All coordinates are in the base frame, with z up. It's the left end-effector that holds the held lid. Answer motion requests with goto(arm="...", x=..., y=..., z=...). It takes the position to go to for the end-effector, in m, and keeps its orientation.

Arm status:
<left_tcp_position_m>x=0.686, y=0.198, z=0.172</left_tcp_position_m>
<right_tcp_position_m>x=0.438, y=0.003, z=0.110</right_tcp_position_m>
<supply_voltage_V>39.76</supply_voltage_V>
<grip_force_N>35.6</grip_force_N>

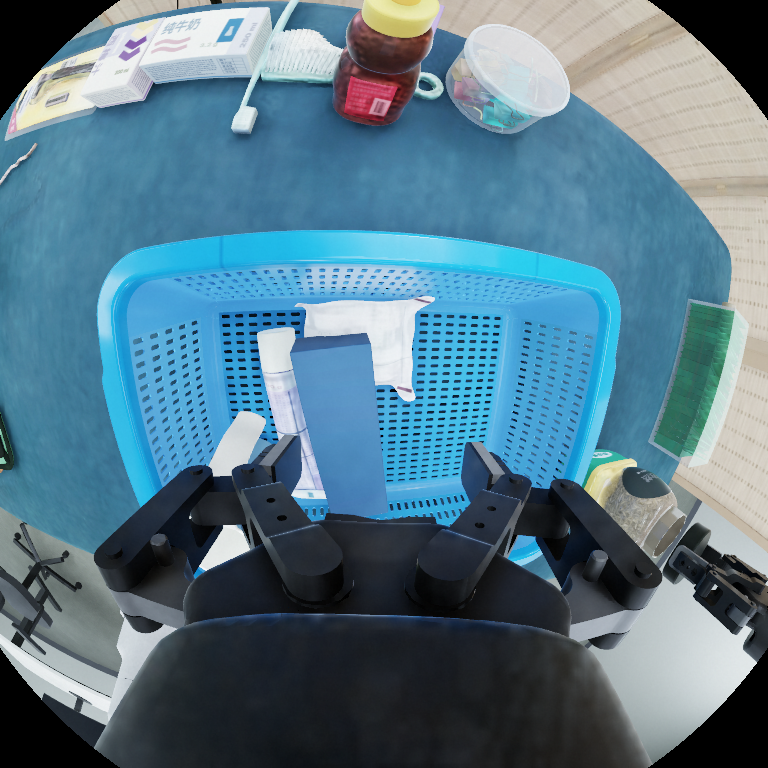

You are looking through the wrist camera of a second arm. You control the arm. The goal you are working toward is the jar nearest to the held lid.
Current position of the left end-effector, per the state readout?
x=0.686, y=0.198, z=0.172
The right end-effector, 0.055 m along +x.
goto(arm="right", x=0.493, y=0.003, z=0.110)
